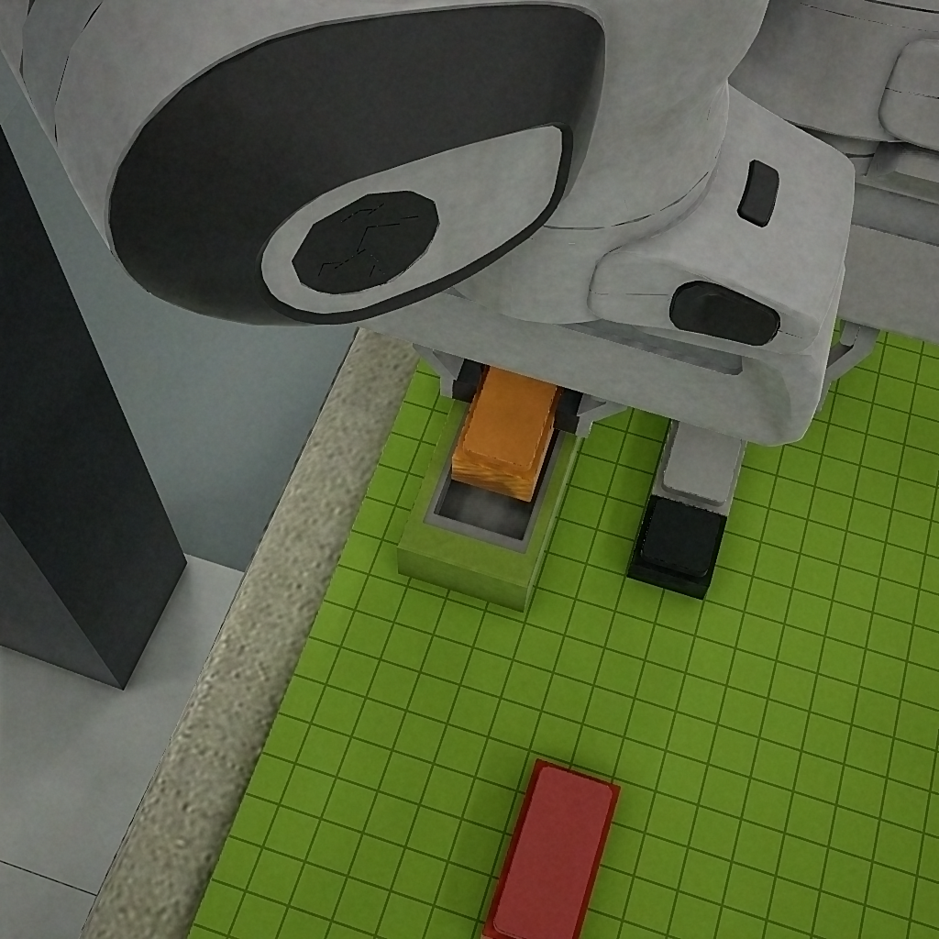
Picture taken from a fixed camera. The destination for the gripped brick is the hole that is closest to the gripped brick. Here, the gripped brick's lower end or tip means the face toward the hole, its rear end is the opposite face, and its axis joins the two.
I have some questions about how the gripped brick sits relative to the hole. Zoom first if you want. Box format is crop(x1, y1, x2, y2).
crop(370, 160, 800, 590)
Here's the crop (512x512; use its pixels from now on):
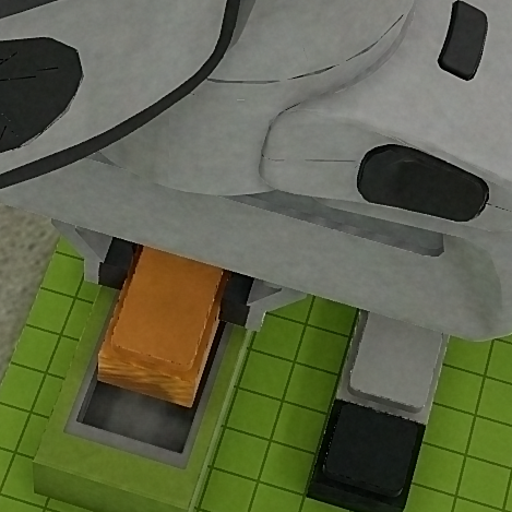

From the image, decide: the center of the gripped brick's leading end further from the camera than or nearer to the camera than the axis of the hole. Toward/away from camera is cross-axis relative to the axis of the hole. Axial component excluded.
Further

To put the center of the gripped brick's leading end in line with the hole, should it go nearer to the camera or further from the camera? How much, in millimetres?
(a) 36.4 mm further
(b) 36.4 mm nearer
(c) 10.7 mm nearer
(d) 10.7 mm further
c

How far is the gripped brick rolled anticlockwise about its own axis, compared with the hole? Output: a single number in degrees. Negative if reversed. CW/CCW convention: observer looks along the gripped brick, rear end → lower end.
1

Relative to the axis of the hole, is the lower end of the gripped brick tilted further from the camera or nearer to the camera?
Further

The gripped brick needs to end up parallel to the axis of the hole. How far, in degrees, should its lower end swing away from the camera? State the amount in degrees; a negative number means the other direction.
-2

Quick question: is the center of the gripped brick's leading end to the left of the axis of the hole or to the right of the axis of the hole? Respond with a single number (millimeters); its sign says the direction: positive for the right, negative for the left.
2.7

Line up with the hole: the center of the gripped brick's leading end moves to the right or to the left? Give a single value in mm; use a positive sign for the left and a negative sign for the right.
2.7

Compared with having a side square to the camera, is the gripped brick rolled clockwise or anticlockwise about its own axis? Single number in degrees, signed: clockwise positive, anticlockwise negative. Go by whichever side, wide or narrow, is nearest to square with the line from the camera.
11

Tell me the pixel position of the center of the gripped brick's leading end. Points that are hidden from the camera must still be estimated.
(172, 311)

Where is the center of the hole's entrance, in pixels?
(160, 349)

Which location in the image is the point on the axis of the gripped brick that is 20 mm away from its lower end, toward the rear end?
(175, 282)

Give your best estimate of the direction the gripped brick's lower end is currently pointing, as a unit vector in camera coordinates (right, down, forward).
[-0.02, 0.43, 0.90]

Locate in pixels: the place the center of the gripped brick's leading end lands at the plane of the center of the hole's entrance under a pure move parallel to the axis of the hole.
(171, 322)

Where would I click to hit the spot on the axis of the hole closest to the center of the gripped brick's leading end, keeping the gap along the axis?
(161, 338)

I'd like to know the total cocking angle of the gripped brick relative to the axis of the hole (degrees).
2°
